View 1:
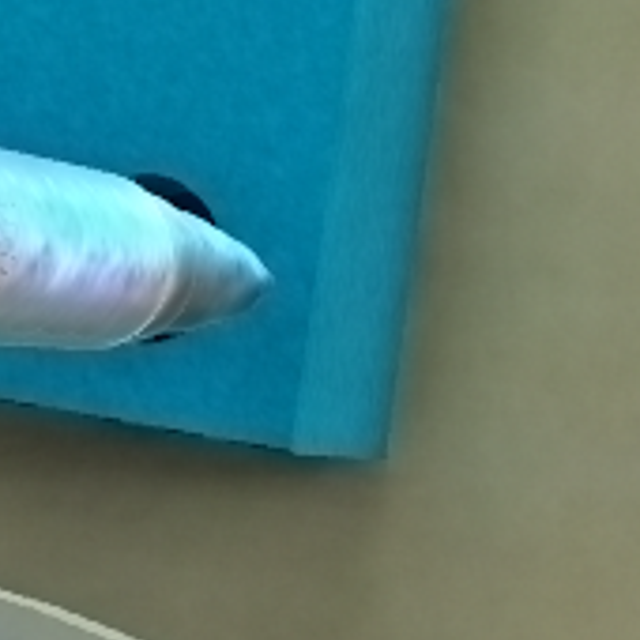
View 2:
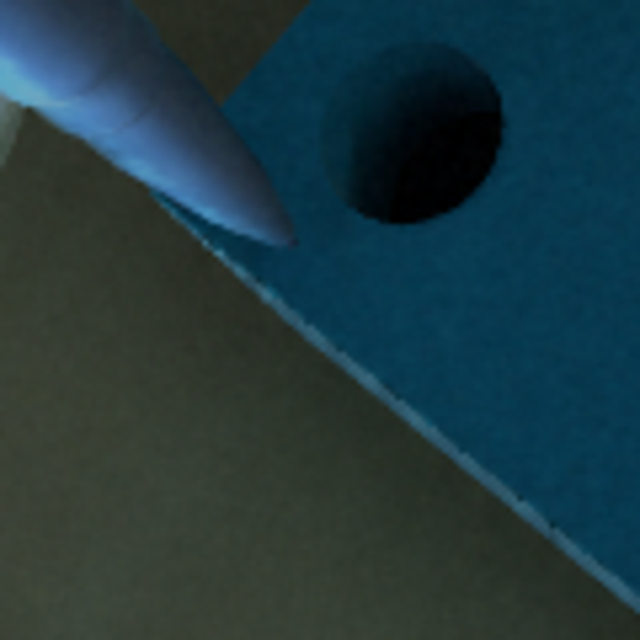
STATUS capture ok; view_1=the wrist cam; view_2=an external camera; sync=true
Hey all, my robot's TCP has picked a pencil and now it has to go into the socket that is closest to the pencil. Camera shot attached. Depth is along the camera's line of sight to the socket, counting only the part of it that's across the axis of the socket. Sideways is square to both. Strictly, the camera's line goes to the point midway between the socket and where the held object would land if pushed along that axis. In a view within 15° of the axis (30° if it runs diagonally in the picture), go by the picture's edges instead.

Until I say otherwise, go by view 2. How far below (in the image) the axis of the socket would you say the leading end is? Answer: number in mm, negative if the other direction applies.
9
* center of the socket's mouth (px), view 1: (141, 258)
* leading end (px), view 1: (267, 285)
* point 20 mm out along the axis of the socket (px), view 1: (22, 231)
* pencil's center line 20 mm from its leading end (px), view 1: (161, 266)
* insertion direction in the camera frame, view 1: [0.44, 0.16, 0.88]
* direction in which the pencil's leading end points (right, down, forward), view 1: [0.43, 0.14, 0.89]
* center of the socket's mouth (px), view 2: (411, 132)
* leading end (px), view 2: (291, 241)
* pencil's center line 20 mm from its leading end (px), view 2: (142, 107)
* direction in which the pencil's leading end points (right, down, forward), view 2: [0.40, 0.37, 0.84]
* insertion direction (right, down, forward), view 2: [0.38, 0.37, 0.85]
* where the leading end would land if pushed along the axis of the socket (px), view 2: (300, 250)
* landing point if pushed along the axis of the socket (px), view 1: (273, 286)
